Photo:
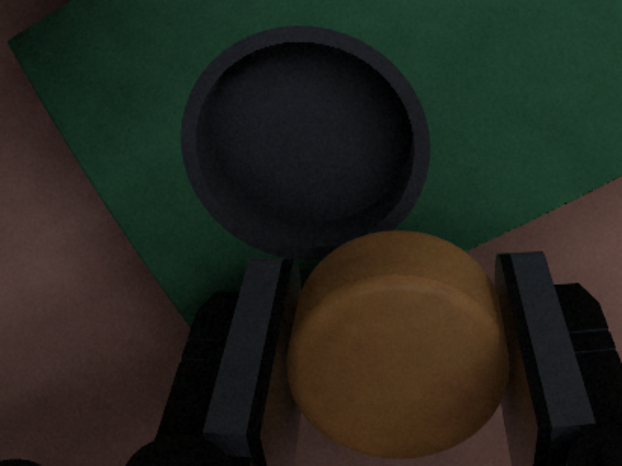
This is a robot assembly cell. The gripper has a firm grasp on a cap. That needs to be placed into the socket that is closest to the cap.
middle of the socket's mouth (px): (303, 150)
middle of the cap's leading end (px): (399, 319)
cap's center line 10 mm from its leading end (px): (398, 353)
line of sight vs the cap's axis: 29°
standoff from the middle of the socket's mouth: 16.3 mm
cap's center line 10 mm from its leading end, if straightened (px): (399, 358)
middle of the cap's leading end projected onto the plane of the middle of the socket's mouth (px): (397, 267)
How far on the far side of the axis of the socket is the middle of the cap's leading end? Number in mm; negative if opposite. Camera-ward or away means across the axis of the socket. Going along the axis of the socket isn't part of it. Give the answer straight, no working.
19.6
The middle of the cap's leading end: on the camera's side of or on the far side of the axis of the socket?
far side
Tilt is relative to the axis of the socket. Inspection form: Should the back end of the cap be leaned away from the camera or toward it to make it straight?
The back end should be leaned 5° away from the camera.
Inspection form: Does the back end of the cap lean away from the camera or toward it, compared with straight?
The back end leans 5° toward the camera.
